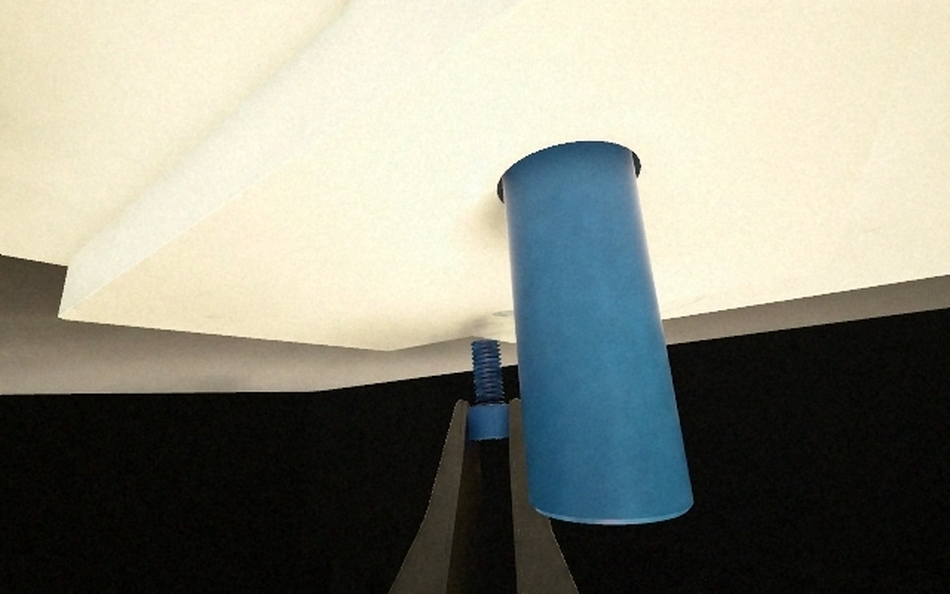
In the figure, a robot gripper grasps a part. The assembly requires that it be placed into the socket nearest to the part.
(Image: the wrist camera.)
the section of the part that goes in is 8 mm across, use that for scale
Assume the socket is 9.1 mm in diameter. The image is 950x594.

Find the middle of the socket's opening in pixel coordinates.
[508, 314]

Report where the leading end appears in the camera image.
[485, 343]

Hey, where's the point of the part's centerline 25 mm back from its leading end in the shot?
[492, 437]

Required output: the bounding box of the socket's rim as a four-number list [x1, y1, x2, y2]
[492, 310, 523, 317]

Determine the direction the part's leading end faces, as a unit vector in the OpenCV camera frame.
[-0.07, -0.94, 0.32]

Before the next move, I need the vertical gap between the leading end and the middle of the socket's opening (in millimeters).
8.9 mm

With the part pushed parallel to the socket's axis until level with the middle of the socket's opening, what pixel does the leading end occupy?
[483, 311]

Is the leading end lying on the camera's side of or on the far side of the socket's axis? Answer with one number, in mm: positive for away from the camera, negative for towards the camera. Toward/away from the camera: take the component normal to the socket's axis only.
-5.0

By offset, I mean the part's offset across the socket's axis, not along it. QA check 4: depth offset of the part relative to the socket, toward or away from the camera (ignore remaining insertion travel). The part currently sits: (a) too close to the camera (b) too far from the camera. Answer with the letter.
a
